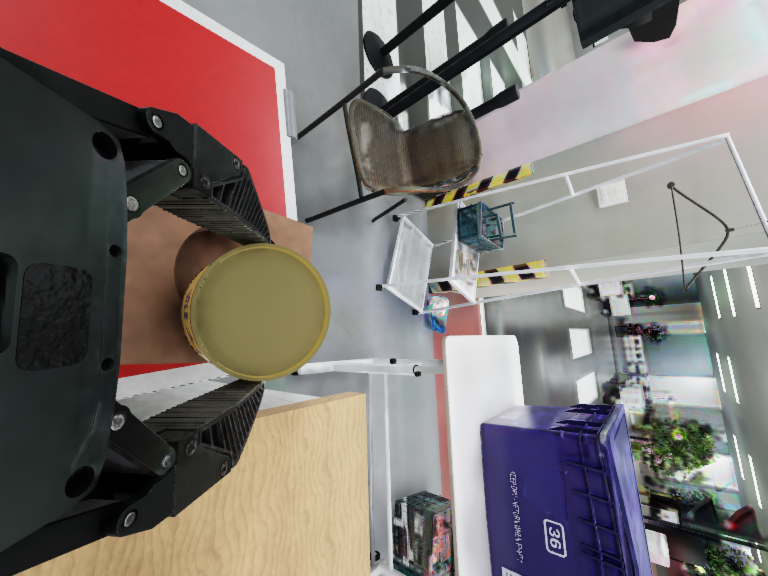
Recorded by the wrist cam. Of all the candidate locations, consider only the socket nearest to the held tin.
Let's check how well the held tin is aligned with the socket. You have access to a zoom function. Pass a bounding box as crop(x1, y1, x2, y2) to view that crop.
crop(70, 190, 400, 520)
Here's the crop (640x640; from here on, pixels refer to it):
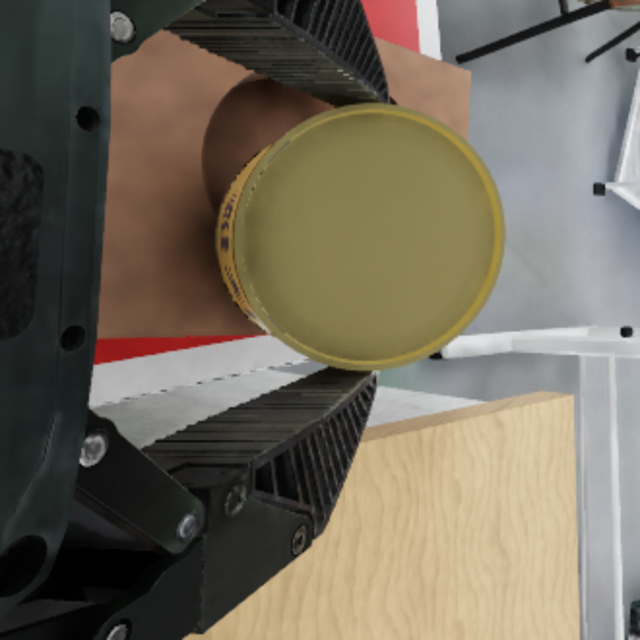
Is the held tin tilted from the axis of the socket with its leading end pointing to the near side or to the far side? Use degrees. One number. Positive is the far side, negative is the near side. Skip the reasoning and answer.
12
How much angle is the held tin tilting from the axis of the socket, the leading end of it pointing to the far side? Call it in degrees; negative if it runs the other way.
12
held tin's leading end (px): [347, 235]
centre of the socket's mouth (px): [329, 168]
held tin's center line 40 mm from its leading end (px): [388, 234]
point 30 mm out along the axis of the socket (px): [373, 153]
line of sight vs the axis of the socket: 27 degrees
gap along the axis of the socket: 8.2 mm
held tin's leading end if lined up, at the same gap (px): [340, 164]
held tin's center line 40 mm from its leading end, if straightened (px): [413, 224]
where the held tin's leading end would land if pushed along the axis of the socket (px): [335, 237]
